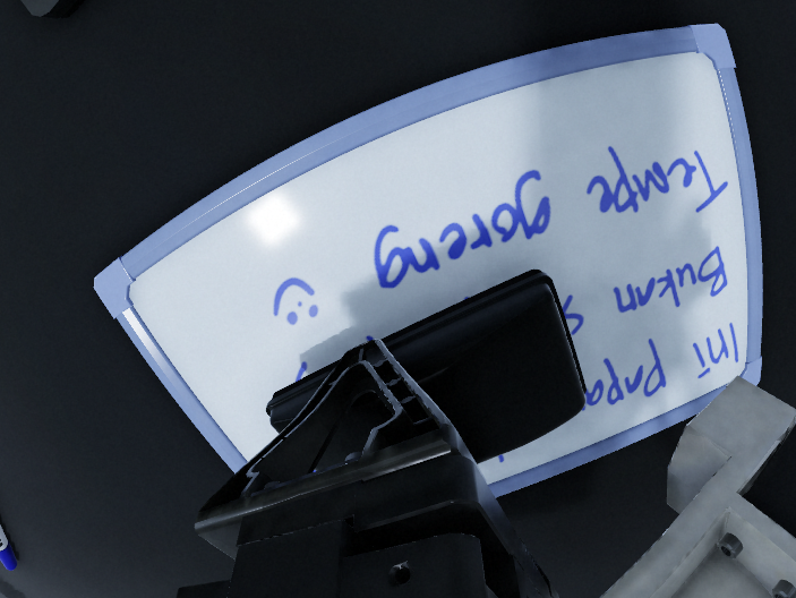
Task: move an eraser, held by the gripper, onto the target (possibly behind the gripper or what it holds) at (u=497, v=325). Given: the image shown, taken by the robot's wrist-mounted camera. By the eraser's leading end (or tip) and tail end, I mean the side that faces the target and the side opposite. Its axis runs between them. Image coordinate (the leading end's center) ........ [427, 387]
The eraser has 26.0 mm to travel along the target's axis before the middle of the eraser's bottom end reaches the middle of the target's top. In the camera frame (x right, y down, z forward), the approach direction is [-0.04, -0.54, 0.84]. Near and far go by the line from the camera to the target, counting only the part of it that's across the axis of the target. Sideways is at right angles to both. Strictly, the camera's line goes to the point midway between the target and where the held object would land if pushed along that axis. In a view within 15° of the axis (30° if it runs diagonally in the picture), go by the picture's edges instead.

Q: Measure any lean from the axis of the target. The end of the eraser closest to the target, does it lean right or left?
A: It leans right.
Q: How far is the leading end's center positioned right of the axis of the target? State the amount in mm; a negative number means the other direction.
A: -34
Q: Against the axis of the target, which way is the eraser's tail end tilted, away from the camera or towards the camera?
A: away
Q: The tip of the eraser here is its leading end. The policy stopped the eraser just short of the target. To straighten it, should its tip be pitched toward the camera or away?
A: Its tip should be pitched away from the camera.
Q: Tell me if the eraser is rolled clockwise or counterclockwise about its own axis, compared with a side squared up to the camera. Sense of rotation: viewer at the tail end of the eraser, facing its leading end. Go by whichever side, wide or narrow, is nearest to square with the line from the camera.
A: counterclockwise
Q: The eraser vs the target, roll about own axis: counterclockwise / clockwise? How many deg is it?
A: counterclockwise, 5 degrees
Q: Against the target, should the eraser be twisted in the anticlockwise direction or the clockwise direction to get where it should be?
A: clockwise
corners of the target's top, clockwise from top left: [119, 285], [713, 48], [747, 377], [315, 541]
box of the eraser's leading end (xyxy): [268, 265, 579, 476]
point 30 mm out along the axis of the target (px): [516, 359]
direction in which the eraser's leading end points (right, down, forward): [-0.04, -0.62, 0.78]
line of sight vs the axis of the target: 28 degrees
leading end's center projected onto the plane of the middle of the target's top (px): [422, 355]
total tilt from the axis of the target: 6 degrees
